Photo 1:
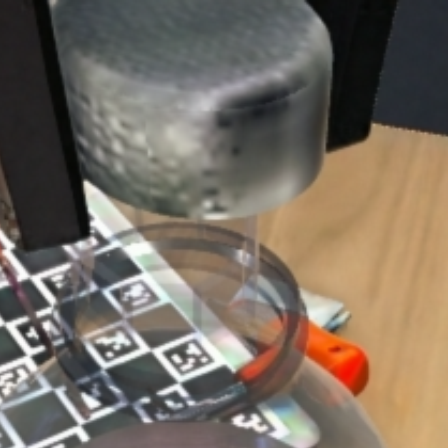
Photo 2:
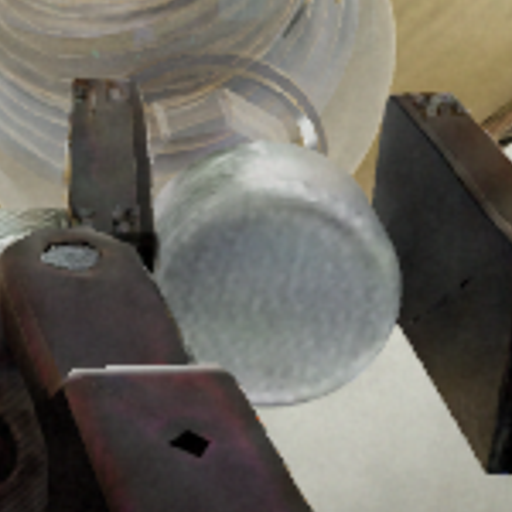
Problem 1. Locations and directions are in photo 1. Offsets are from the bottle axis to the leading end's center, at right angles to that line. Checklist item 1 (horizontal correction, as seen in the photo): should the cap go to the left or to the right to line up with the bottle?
Left
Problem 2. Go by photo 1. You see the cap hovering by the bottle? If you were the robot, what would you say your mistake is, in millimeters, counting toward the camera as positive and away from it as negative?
-1 mm
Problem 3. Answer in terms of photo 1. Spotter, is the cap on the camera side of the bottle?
No
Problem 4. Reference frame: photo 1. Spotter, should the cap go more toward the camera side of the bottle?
Yes
